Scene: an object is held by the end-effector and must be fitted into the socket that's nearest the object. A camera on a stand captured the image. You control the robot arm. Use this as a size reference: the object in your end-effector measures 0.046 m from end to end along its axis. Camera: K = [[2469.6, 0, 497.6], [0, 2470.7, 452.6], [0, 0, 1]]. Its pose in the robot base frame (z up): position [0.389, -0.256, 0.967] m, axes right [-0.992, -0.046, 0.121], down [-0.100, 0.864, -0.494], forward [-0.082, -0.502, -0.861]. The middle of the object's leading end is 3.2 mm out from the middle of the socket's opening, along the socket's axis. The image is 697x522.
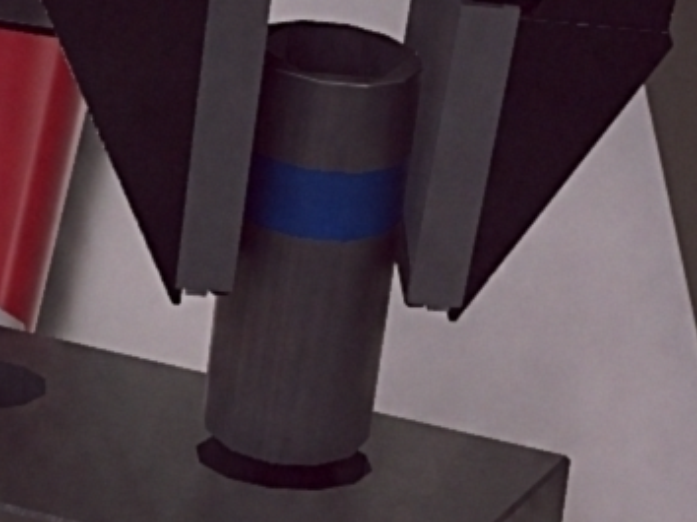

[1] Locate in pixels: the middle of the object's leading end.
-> [285, 425]
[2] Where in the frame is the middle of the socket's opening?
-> [284, 458]
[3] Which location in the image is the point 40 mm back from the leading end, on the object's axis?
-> [327, 103]
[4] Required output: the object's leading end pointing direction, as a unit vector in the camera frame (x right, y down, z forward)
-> [-0.15, 0.87, 0.47]
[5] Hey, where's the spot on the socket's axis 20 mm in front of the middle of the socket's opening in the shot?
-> [300, 292]
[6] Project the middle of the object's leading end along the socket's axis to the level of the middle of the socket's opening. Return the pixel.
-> [283, 451]
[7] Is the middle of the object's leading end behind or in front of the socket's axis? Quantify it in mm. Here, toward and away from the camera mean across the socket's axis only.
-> Behind, 2.5 mm
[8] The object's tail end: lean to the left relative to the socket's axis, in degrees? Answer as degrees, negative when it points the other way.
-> -2
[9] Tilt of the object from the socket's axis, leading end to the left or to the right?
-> Left
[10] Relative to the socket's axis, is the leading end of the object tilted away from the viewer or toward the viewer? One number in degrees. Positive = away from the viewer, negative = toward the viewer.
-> 9
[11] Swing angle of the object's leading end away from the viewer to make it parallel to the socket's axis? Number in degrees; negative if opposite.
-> -9
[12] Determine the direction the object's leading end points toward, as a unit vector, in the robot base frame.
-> [0.03, 0.52, -0.85]
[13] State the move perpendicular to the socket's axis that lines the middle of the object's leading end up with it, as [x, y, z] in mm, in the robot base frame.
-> [-0.2, 1.9, 1.6]
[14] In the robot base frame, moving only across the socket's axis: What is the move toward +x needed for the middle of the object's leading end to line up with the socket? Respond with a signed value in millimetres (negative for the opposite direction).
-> -0.2
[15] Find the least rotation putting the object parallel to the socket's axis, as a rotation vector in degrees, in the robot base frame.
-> [9, 1, 1]
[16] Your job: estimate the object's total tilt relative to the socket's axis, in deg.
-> 9°
